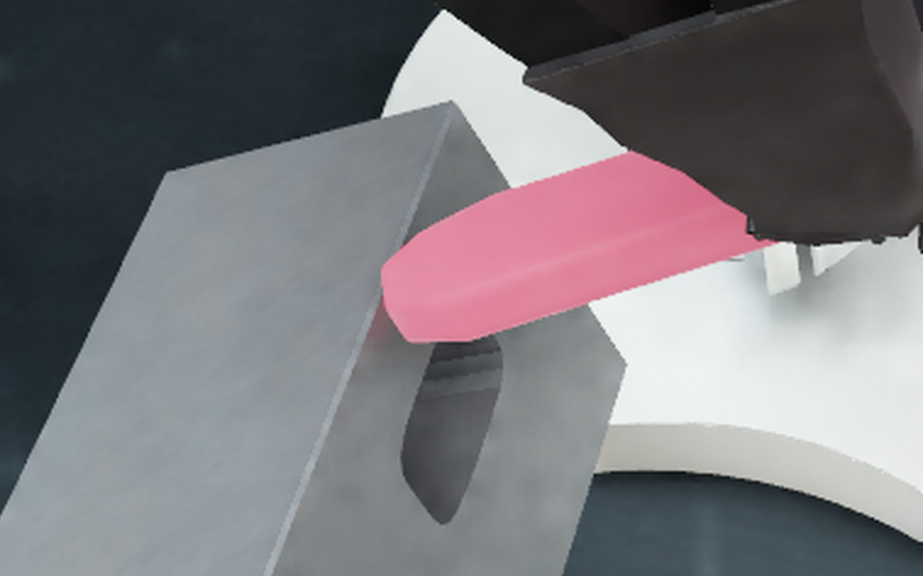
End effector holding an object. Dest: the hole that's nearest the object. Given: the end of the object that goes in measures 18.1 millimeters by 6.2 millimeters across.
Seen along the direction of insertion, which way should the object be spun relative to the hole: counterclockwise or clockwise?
It should be spun counterclockwise.
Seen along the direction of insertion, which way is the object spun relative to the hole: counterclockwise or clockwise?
It's spun clockwise.
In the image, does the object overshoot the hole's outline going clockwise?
Yes.
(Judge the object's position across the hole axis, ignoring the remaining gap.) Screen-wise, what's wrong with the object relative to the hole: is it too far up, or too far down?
It's too far up on the screen.
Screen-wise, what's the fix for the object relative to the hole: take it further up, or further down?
Take it further down on the screen.
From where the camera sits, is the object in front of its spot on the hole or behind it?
in front
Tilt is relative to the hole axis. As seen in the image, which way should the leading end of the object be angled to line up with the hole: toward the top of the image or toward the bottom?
top
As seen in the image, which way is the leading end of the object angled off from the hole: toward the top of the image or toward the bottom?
bottom
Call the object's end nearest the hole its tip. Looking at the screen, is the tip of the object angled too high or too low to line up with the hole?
Too low
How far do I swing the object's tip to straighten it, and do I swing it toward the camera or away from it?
3.2°, toward the camera
